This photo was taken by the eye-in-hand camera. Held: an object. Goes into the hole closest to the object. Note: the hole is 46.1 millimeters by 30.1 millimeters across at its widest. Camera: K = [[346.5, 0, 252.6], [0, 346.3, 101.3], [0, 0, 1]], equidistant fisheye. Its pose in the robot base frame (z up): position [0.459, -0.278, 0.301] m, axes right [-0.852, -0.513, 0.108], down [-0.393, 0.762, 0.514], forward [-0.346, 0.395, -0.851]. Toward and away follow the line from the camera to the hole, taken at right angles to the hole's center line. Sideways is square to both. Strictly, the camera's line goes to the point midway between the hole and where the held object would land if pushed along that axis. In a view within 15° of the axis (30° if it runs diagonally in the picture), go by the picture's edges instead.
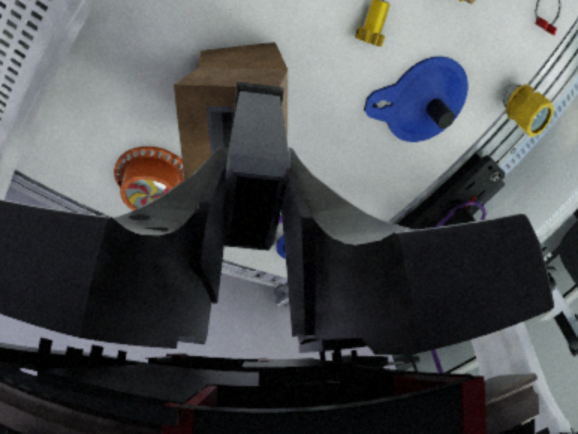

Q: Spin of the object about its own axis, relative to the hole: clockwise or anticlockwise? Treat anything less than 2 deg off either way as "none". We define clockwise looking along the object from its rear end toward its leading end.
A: clockwise
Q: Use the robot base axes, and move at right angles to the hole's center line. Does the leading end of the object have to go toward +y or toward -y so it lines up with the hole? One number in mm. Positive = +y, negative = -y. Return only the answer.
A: 27.1
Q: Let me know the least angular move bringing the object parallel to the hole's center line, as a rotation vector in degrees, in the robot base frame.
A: [-7, 9, 3]
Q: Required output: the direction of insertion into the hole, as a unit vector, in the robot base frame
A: [-0.38, 0.00, -0.93]
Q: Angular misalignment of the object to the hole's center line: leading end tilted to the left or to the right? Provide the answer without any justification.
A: left
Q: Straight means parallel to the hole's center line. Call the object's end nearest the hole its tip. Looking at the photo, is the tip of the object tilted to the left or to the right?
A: To the left.
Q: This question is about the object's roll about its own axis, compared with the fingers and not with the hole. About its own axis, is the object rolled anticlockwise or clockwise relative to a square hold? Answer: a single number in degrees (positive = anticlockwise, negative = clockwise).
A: -7
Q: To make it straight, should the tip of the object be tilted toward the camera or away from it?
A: The tip should be tilted 6° toward the camera.
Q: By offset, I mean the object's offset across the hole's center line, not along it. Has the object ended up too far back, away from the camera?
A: No
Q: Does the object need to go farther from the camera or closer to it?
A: Farther from the camera, by 27.1 mm.
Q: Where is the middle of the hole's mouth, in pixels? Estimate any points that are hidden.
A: (236, 147)
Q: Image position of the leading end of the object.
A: (255, 119)
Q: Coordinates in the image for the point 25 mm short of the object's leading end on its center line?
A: (254, 137)
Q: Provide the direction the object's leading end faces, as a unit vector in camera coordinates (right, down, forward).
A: [0.02, -0.32, 0.95]
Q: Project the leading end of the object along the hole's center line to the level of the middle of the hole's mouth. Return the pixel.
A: (258, 114)
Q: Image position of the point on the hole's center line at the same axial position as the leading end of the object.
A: (232, 153)
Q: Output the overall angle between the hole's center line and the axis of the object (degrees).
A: 12 deg
